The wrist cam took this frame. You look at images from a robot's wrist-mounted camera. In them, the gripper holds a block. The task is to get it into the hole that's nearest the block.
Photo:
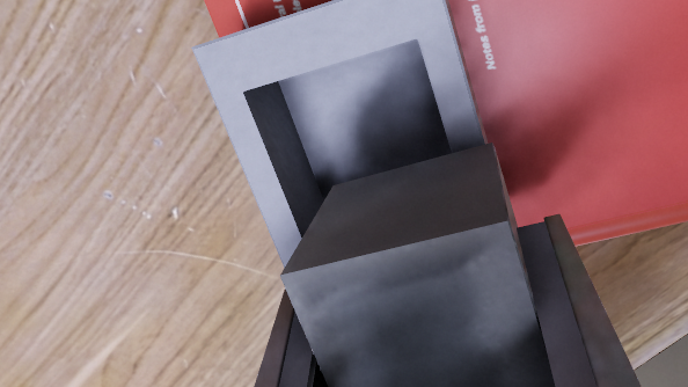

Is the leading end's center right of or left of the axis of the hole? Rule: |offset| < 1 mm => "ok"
right
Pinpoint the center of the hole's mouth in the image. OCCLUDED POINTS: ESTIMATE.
(357, 151)
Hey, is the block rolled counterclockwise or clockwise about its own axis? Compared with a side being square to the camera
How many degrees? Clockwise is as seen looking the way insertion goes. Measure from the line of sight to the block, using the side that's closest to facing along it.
counterclockwise, 22°
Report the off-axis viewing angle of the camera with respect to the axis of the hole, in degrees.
22°
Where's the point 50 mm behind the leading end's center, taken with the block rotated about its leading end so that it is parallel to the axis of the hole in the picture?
(428, 339)
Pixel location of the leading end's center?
(434, 237)
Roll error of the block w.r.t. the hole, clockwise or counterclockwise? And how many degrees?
counterclockwise, 1°
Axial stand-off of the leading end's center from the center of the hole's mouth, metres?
0.005 m
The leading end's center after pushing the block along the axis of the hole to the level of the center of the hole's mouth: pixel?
(435, 231)
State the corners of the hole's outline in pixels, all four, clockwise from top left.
(242, 91), (417, 38), (468, 209), (305, 247)
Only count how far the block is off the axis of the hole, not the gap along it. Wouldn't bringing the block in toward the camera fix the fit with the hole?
Yes
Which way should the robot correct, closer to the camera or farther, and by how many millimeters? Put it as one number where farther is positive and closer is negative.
-22 mm
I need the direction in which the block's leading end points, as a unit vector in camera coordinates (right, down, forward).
[0.12, -0.30, 0.95]
